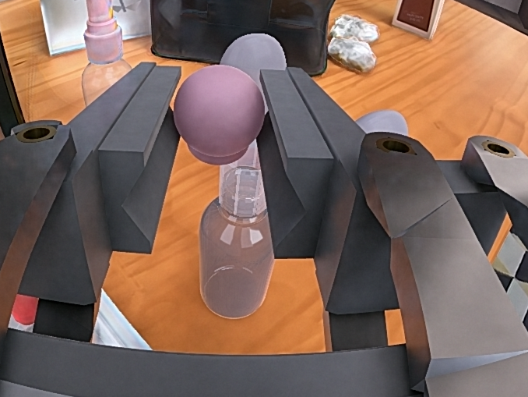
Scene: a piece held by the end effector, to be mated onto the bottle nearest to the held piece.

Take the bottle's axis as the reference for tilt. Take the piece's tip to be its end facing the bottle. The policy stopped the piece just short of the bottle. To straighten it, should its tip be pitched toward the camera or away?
Its tip should be pitched toward the camera.

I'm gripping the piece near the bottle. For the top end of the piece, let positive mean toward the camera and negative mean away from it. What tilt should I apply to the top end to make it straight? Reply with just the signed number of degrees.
-13

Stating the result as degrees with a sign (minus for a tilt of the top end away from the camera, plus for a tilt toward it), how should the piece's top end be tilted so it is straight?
-13°

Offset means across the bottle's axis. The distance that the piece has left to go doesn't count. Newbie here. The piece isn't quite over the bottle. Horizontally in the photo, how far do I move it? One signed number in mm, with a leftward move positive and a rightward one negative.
-10 mm
